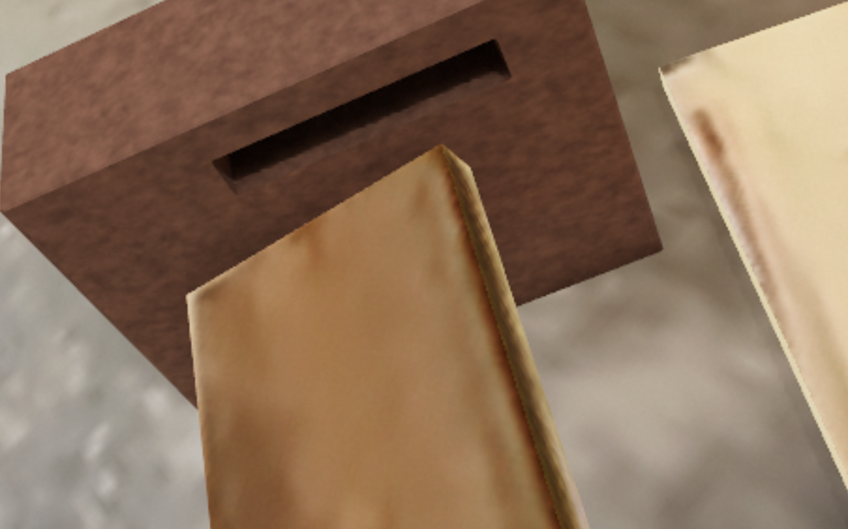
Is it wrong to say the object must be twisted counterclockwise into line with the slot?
Yes
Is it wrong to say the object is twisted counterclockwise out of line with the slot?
No
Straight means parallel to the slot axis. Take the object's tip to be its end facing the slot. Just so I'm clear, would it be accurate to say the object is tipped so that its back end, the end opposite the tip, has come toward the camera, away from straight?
No
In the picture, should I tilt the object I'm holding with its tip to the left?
Yes
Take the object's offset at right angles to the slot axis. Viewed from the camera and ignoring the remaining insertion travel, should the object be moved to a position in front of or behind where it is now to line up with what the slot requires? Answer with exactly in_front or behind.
in_front
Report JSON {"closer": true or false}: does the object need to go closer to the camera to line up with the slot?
{"closer": true}
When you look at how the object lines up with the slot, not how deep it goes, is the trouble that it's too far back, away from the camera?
Yes
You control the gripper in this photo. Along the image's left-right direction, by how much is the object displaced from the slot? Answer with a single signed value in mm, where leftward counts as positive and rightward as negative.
+9.7 mm
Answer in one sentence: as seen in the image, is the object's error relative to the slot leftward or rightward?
Its error is leftward.
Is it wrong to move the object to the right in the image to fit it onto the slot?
No
